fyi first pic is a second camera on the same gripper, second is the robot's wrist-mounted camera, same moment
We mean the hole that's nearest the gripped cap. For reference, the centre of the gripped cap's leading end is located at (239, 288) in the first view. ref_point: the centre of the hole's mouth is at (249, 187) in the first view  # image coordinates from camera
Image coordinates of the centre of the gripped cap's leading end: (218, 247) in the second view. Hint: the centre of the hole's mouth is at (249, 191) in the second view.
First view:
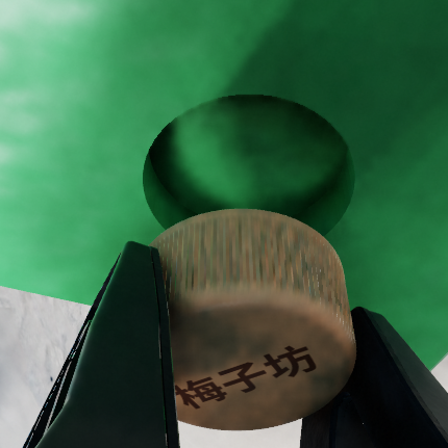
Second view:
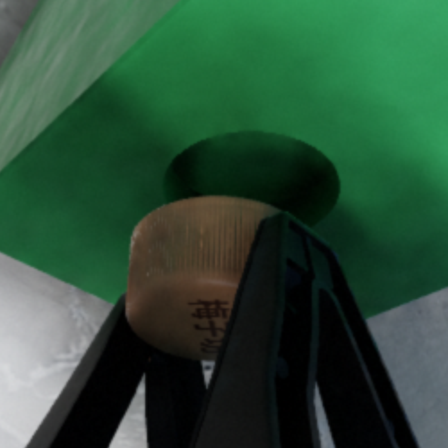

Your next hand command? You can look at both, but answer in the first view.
Move the gripped cap 2 mm right and 6 mm towards the camera. Then guide it straight in.
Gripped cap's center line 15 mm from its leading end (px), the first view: (242, 373)
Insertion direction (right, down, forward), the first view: [-0.03, -0.73, 0.68]
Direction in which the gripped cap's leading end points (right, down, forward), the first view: [-0.05, -0.71, 0.70]
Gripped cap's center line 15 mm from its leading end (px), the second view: (216, 326)
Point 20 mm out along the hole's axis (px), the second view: (247, 283)
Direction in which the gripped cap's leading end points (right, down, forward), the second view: [0.08, -0.86, 0.51]
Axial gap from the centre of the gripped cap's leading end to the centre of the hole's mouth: 15 mm
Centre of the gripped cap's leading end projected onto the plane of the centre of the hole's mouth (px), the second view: (222, 177)
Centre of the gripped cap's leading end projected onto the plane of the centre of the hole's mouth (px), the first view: (238, 217)
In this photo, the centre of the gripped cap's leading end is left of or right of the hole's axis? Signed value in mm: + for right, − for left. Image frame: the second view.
-5
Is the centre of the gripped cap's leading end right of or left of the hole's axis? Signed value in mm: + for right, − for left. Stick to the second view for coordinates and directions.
-5
